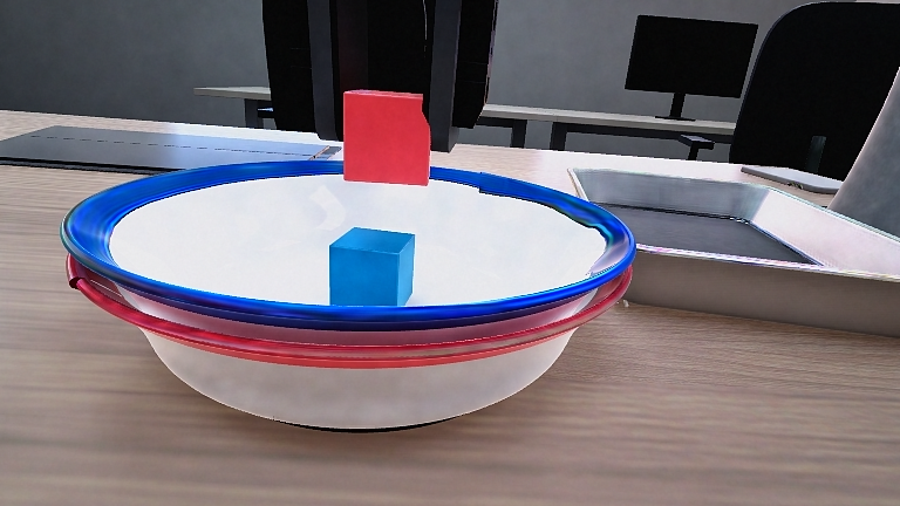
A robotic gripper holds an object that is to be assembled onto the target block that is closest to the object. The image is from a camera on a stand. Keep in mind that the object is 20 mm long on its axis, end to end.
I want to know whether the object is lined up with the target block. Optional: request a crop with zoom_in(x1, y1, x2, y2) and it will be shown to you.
zoom_in(200, 0, 550, 350)
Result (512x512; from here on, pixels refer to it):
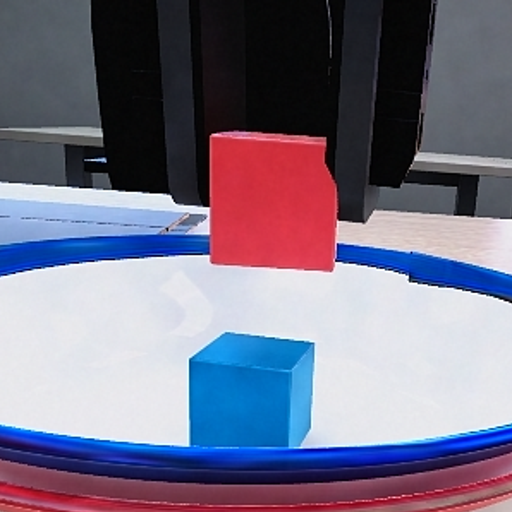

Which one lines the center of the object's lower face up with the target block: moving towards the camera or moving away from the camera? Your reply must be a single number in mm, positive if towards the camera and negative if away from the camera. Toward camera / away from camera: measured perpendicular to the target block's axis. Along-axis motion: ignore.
-11.7

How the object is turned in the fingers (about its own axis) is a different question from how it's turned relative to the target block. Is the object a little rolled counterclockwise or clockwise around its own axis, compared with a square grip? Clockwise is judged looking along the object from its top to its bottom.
counterclockwise

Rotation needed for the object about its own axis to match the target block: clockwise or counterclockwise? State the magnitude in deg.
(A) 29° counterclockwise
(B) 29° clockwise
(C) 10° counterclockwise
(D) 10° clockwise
D

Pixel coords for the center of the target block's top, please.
(255, 349)

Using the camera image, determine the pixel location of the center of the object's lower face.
(277, 257)

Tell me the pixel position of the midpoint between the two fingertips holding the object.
(282, 161)

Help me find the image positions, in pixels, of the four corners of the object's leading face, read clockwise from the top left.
(228, 243), (336, 250), (334, 272), (209, 264)

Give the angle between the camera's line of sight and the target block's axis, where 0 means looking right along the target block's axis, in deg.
72

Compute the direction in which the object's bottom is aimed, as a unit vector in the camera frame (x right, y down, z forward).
[-0.07, 0.94, 0.34]

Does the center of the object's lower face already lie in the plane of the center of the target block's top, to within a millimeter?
no

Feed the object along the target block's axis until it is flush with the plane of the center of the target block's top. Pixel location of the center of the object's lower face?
(274, 368)
